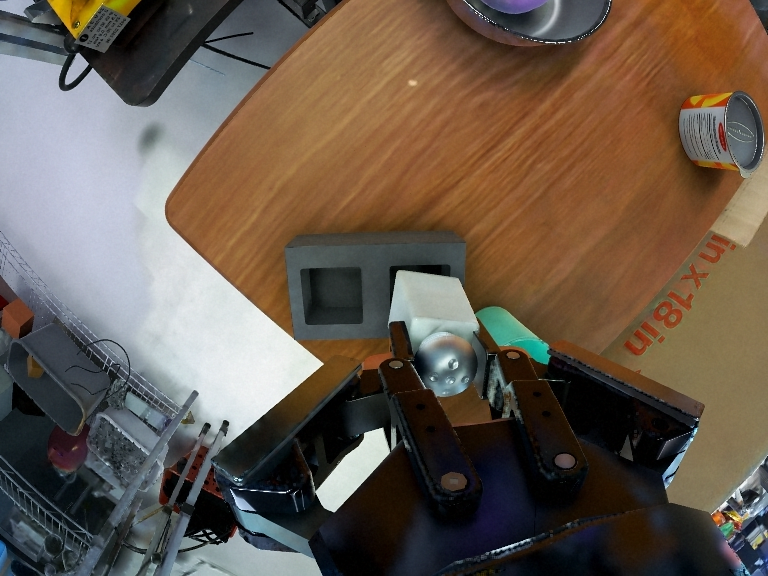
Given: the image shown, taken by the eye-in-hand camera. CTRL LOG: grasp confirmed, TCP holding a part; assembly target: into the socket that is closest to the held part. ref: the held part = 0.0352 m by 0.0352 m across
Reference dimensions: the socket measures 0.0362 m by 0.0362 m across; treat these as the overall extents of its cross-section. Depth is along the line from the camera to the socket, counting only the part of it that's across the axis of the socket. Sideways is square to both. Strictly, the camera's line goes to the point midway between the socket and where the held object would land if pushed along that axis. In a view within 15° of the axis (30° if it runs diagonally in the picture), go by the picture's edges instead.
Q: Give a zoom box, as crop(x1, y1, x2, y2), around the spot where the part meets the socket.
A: crop(320, 220, 530, 430)
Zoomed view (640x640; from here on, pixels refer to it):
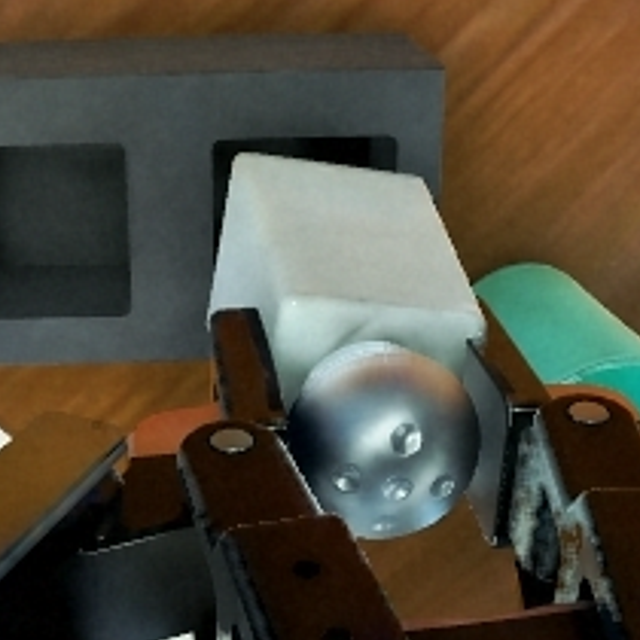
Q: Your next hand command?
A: Twist the part 10° counterclockwise, as seen from its tail end. Then push it straight in.
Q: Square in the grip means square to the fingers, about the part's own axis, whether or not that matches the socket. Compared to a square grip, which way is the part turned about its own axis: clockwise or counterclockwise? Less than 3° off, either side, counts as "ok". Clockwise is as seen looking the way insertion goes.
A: clockwise
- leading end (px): (313, 253)
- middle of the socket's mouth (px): (305, 226)
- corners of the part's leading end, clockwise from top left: (234, 149), (425, 175), (386, 349), (204, 328)
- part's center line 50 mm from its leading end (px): (359, 380)
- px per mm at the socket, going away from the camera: 4.8
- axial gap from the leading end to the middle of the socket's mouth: 15.5 mm
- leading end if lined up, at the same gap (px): (315, 254)
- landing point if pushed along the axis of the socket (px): (303, 225)
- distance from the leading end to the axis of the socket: 0.3 mm
